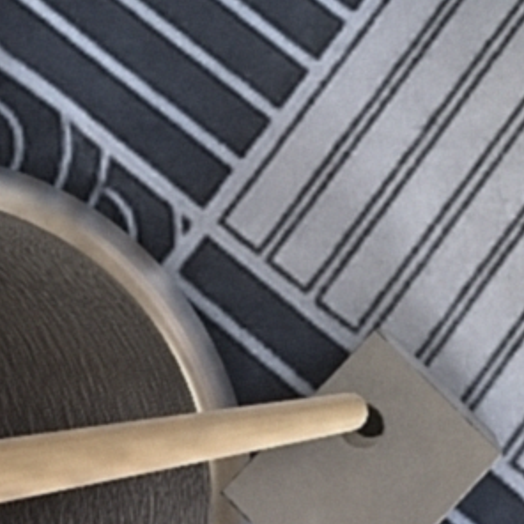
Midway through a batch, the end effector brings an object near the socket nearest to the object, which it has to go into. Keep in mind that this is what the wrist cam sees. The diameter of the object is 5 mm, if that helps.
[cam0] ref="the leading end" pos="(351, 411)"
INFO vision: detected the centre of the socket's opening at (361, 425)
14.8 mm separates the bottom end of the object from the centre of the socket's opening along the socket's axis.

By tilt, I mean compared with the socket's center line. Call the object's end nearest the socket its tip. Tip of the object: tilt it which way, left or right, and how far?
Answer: 12° to the left
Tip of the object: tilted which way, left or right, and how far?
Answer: 12° to the right
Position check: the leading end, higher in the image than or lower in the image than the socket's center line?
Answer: higher
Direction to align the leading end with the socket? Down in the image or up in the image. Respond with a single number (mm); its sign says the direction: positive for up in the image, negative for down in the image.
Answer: -2.5
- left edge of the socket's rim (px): (339, 425)
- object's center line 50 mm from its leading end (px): (234, 431)
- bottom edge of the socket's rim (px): (361, 448)
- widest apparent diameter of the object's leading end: 38 px
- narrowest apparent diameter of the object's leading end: 35 px
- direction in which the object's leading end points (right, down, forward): [0.29, 0.19, 0.94]
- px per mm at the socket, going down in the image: 7.3
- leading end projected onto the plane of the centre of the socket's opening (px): (356, 407)
